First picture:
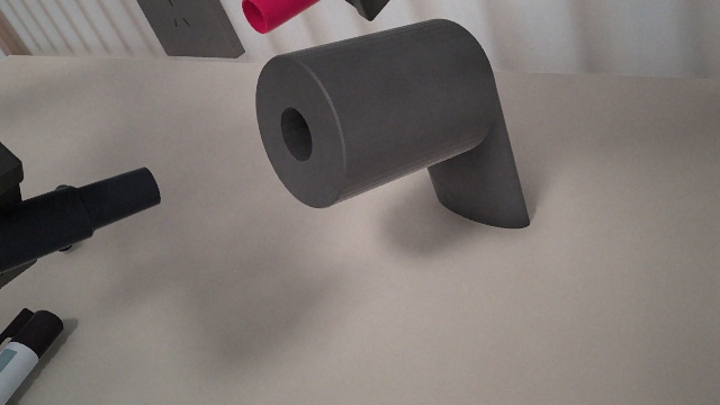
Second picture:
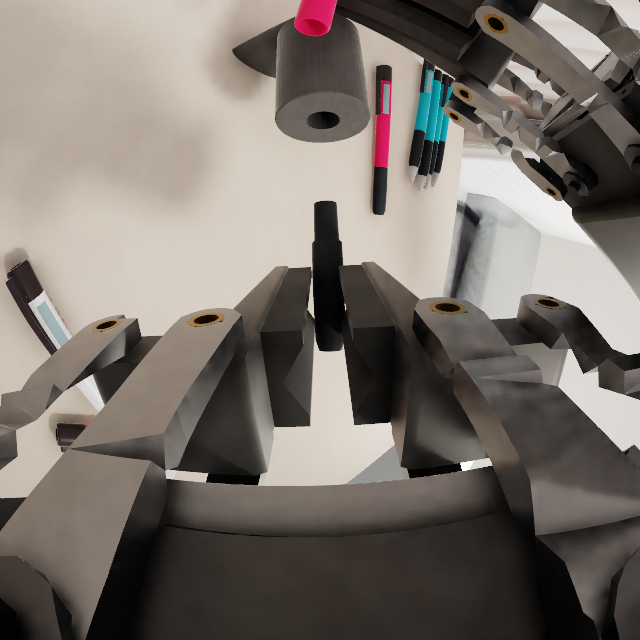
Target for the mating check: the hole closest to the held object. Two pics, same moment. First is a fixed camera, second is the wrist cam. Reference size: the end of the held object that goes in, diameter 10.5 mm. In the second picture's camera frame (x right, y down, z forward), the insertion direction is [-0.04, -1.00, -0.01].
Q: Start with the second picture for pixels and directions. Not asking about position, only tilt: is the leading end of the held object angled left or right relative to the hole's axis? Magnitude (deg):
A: 0°
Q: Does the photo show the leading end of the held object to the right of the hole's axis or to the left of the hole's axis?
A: Left
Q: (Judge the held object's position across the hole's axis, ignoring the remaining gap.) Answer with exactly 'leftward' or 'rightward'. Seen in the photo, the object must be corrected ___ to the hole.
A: rightward
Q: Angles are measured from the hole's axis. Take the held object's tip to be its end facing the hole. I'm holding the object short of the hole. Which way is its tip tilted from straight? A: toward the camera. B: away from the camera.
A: A
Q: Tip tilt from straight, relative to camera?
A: 2° toward the camera.
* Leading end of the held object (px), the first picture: (151, 185)
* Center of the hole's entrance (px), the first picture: (296, 134)
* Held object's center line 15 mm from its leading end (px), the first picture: (74, 213)
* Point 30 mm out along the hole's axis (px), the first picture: (171, 174)
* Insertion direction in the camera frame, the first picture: [0.78, -0.32, 0.54]
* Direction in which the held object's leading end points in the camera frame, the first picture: [0.76, -0.36, 0.55]
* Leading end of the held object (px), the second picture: (325, 203)
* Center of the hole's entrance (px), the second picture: (323, 120)
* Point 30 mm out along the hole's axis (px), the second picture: (326, 191)
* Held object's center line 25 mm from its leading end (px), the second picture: (328, 274)
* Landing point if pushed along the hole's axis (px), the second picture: (321, 121)
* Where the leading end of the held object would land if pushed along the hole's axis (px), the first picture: (296, 138)
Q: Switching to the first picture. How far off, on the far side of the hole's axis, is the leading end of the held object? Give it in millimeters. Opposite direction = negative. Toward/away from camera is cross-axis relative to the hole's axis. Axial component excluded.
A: 0.2
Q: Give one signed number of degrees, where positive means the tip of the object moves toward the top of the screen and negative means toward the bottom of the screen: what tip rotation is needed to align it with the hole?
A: -2
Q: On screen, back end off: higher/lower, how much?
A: Lower, 2°
